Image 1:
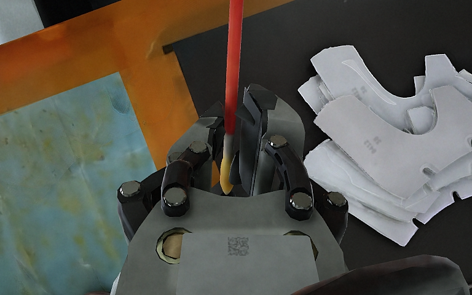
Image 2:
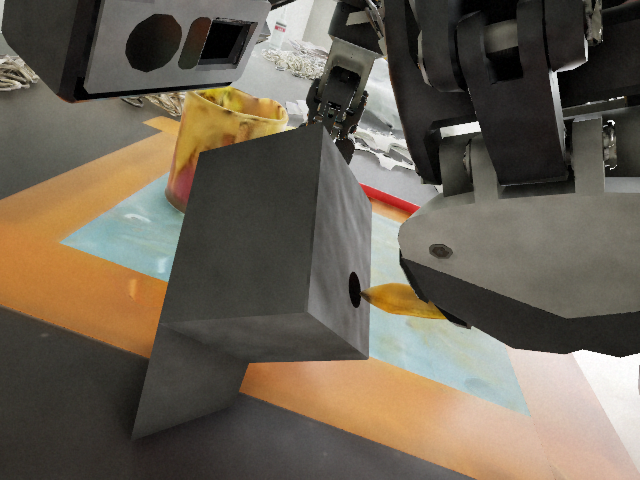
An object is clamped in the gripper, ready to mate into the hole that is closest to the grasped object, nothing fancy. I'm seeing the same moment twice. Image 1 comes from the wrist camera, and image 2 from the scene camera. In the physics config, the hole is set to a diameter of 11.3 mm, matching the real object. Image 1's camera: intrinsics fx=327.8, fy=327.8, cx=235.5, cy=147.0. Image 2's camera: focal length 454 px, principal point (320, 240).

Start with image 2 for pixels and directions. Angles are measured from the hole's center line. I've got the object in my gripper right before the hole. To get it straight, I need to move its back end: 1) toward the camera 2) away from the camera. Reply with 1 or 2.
2
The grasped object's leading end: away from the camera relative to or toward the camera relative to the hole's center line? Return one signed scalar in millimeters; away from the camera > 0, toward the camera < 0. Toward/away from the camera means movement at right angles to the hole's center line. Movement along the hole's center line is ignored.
1
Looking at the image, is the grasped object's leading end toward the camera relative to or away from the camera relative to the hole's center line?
away
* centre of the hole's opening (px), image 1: (227, 197)
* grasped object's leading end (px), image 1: (226, 194)
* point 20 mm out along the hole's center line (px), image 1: (223, 177)
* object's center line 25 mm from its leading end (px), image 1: (228, 165)
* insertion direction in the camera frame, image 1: [0.13, 0.73, 0.67]
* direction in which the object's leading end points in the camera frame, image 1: [-0.06, 0.83, 0.55]
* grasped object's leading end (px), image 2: (359, 293)
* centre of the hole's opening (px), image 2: (354, 289)
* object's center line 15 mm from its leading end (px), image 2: (404, 299)
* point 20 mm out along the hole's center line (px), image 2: (418, 284)
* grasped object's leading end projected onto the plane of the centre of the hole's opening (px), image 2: (356, 293)
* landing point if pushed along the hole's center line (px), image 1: (226, 195)
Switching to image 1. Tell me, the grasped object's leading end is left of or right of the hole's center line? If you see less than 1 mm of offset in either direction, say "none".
none
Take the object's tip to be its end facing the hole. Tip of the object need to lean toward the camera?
No
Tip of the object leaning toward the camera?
Yes
